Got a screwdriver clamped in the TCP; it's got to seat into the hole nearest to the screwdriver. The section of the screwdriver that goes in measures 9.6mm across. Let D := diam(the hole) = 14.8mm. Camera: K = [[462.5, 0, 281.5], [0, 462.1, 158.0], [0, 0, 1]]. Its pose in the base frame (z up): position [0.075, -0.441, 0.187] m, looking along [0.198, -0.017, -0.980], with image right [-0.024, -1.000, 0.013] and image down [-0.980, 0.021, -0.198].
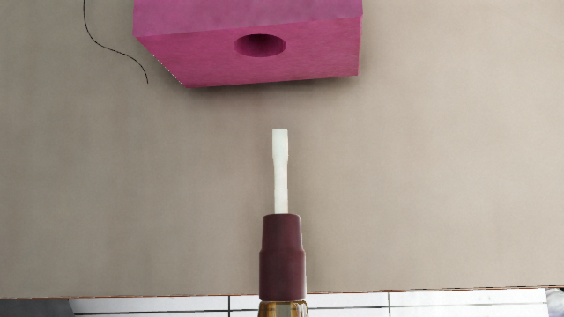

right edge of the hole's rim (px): [286, 45]
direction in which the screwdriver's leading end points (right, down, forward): [-0.02, -0.97, 0.23]
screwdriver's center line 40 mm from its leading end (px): [282, 291]
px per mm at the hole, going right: 3.6
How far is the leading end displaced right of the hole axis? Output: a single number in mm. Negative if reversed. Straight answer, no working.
4.9
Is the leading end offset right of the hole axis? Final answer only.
yes
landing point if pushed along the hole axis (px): [277, 38]
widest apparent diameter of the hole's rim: 54 px
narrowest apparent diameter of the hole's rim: 24 px
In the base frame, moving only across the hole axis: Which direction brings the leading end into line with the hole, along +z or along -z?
-z
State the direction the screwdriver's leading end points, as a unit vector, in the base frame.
[1.00, -0.01, -0.04]
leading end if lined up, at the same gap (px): [261, 134]
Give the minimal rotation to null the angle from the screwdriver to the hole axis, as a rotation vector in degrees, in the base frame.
[0, -2, 0]
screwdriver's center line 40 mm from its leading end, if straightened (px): [283, 291]
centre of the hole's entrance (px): [259, 46]
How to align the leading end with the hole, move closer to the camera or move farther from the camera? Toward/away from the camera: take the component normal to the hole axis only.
farther
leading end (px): [279, 129]
